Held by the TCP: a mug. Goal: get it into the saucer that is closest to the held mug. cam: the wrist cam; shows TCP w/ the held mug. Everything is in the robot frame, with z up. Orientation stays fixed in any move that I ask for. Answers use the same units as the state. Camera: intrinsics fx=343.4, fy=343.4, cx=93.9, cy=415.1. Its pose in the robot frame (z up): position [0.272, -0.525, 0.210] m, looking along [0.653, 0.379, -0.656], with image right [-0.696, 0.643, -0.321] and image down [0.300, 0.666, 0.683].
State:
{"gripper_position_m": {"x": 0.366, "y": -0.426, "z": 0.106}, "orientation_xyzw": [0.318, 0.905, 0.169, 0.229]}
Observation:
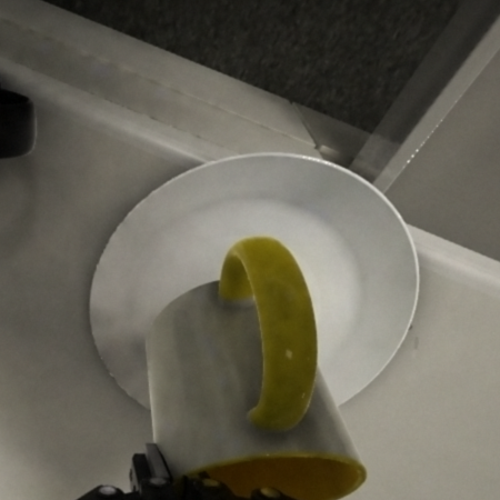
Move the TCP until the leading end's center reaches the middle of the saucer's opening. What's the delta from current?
{"x": 0.003, "y": 0.014, "z": -0.028}
